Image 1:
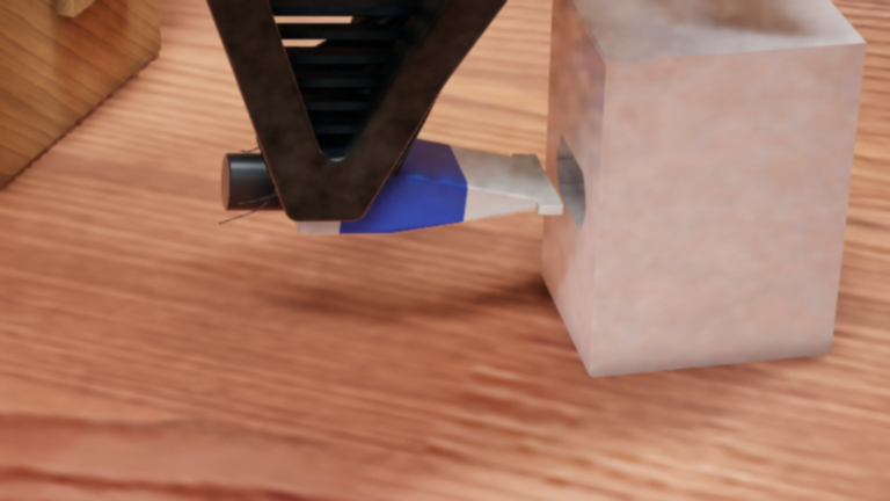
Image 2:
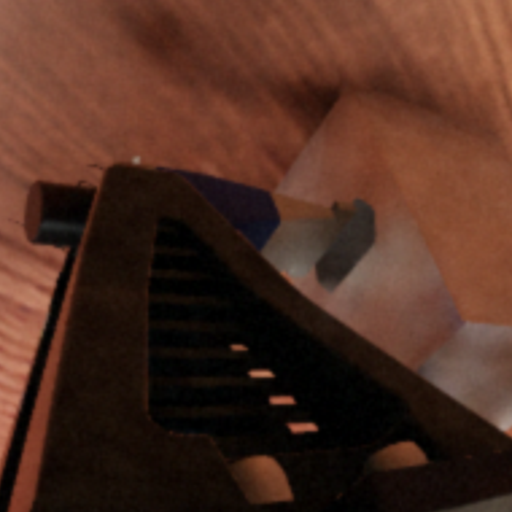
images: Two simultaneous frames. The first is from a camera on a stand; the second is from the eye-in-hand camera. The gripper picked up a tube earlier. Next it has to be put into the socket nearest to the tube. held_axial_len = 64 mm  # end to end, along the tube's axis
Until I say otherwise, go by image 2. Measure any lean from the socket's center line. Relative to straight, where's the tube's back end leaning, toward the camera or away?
It's leaning toward the camera.
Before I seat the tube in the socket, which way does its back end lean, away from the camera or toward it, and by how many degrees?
Toward the camera, by 4 degrees.
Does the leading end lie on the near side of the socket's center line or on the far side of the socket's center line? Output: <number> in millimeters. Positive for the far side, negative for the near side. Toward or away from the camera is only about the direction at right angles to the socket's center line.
-0.3
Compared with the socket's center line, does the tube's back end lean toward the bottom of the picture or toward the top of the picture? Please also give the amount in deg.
5 degrees down
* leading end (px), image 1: [549, 183]
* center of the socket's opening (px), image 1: [570, 182]
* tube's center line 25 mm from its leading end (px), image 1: [425, 183]
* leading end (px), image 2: [329, 241]
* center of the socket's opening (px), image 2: [344, 245]
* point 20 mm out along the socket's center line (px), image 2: [264, 230]
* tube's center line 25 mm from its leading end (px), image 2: [227, 232]
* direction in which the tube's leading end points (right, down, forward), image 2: [0.83, 0.13, 0.55]
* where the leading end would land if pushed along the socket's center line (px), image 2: [345, 244]
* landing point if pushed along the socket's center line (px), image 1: [570, 182]
